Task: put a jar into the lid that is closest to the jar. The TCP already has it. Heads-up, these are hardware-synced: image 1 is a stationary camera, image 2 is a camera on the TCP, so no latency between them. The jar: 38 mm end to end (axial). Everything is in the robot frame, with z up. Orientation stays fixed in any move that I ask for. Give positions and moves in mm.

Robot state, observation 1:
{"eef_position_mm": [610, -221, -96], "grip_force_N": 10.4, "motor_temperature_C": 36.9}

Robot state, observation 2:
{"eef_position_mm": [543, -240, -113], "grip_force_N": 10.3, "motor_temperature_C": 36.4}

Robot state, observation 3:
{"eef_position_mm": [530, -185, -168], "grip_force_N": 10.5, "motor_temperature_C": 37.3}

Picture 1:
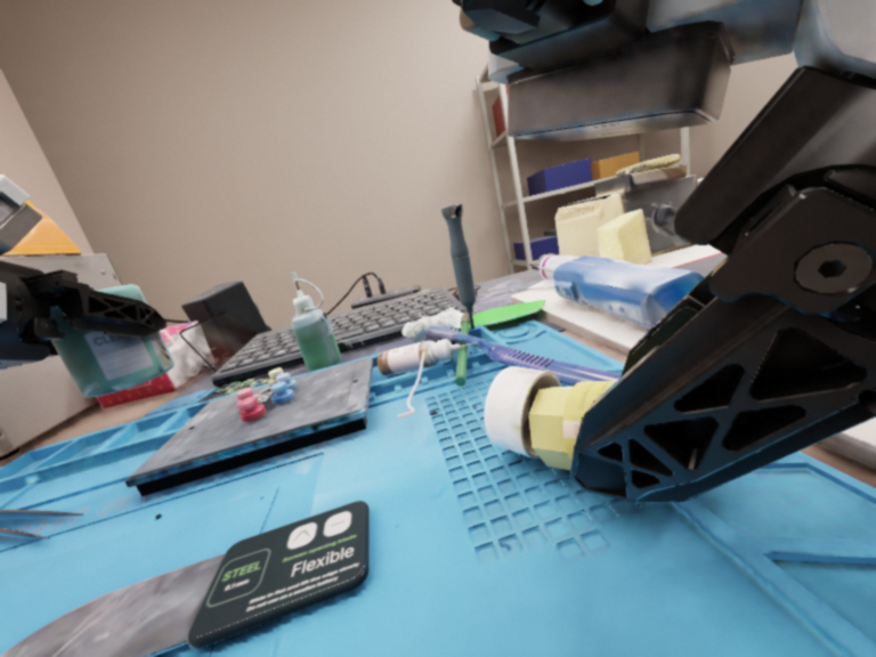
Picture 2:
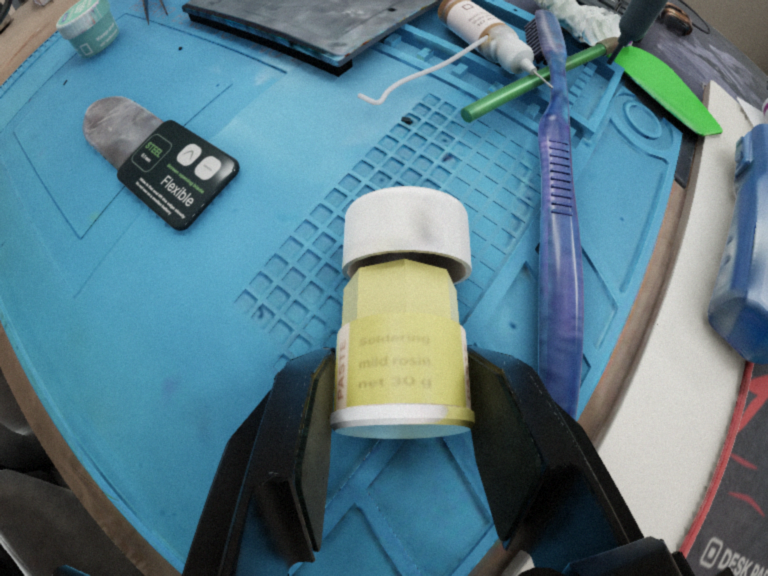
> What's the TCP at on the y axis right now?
-185
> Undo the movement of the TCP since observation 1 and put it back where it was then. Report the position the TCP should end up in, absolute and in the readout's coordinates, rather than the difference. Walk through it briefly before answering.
Now at [530, -185, -168]
Move by [80, -36, 72]
x: 530 + 80 = 610
y: -185 - 36 = -221
z: -168 + 72 = -96
So: [610, -221, -96]
